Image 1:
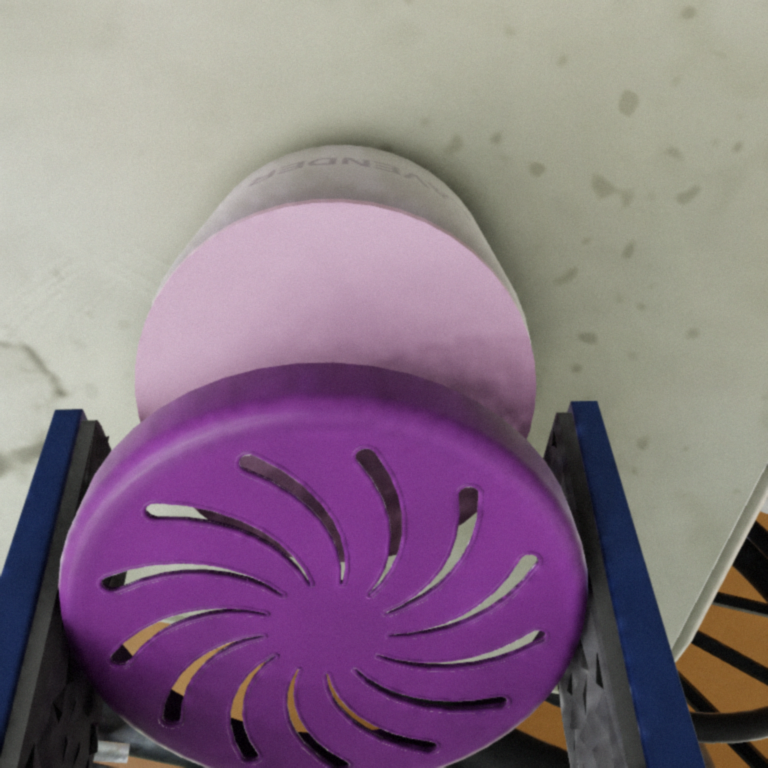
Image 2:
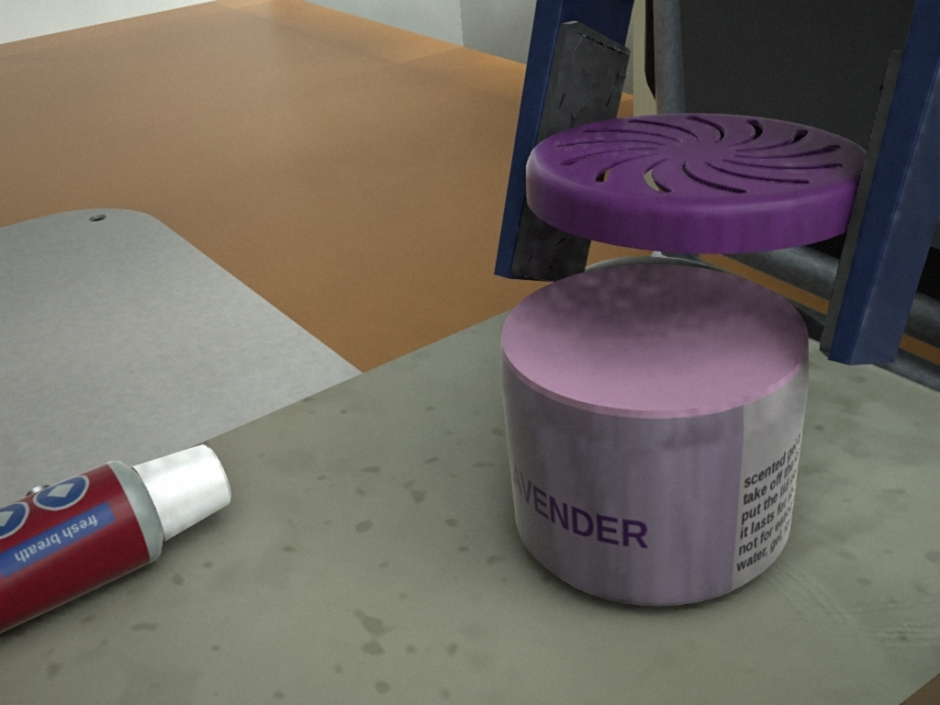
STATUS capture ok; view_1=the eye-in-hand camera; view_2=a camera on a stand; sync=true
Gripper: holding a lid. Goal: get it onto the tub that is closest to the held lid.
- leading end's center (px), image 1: (328, 580)
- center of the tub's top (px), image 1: (336, 400)
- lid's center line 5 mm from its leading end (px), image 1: (327, 609)
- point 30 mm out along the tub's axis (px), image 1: (327, 524)
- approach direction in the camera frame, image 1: [-0.02, -0.43, 0.90]
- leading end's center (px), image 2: (694, 194)
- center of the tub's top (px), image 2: (651, 328)
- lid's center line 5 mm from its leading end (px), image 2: (695, 168)
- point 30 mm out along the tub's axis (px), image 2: (652, 178)
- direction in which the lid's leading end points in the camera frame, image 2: [0.04, 0.90, 0.43]
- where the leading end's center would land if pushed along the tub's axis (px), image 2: (691, 299)
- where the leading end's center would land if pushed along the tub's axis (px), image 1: (334, 485)

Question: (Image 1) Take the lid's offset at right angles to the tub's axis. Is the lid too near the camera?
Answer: No

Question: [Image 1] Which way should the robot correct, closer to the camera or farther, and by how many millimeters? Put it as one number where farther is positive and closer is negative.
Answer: -14.1 mm

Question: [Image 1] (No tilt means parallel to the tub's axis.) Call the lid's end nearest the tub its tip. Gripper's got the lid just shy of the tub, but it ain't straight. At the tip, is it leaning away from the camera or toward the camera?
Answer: Toward

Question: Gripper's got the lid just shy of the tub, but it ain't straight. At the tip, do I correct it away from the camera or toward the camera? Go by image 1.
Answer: Away

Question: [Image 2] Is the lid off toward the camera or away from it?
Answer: away

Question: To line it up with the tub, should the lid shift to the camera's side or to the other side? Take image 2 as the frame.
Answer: the camera's side
